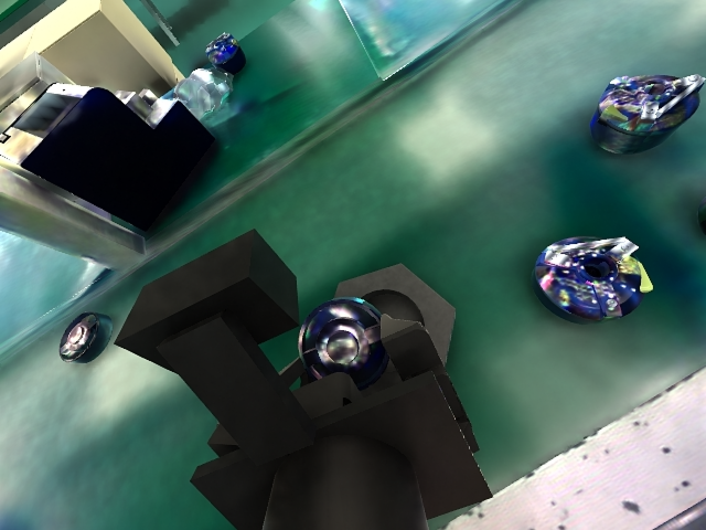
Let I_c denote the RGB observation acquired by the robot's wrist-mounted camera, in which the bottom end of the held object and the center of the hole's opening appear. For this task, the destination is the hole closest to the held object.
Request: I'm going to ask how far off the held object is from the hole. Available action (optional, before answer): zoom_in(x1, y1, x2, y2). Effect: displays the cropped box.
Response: zoom_in(260, 240, 460, 440)
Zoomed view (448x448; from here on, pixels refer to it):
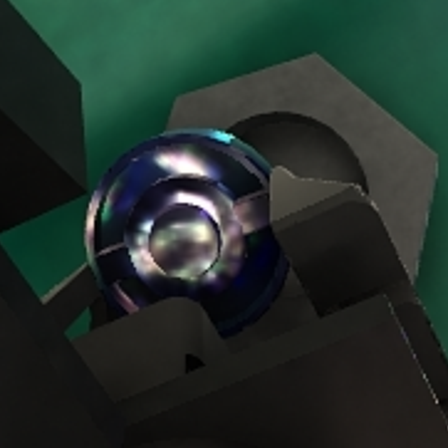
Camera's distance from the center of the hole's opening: 23.9 cm
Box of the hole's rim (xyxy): [188, 112, 369, 297]
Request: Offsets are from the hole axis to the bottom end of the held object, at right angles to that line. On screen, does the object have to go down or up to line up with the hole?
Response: Up
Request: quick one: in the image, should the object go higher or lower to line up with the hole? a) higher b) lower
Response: a
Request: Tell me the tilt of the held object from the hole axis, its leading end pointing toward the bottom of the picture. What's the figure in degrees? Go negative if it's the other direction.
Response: -23
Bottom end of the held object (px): [196, 223]
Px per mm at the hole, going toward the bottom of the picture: 2.7
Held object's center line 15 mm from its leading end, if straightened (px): [181, 216]
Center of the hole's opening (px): [274, 199]
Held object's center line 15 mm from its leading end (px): [187, 236]
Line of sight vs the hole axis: 16°
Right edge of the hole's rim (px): [369, 193]
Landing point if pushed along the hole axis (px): [217, 234]
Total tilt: 25°
